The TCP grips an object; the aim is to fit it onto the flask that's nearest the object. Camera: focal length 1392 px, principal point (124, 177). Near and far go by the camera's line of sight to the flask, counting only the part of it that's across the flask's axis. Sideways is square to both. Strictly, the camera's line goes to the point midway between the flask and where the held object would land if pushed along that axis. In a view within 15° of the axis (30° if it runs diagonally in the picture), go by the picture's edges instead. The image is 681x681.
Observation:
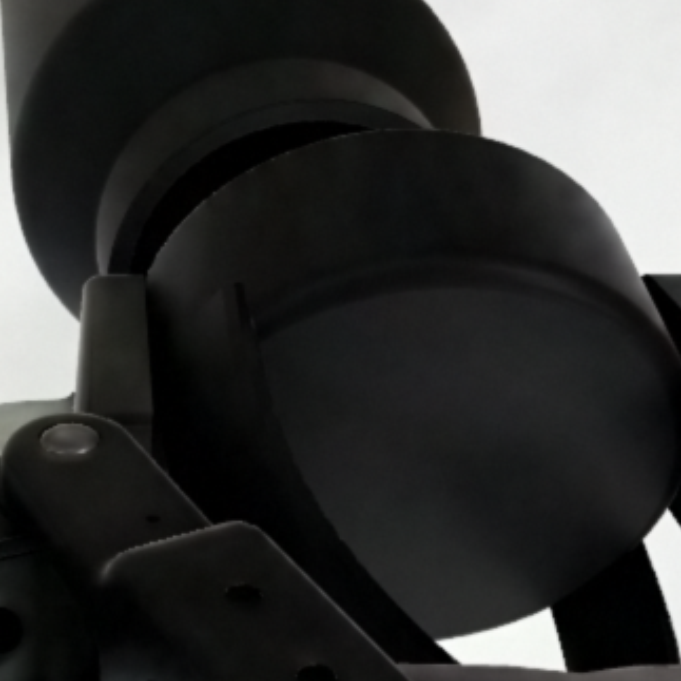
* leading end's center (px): (379, 332)
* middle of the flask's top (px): (302, 285)
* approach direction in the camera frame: [-0.09, -0.39, 0.92]
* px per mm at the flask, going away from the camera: 6.6
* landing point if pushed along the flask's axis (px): (346, 271)
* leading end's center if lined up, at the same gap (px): (331, 347)
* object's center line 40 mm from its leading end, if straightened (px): (489, 539)

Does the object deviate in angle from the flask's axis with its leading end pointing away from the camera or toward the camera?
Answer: toward

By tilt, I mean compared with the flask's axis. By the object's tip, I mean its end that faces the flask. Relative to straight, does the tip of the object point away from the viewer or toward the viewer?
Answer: toward

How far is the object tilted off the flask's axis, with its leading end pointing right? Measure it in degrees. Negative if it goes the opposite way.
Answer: 10

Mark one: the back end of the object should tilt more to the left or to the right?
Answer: right
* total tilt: 13°
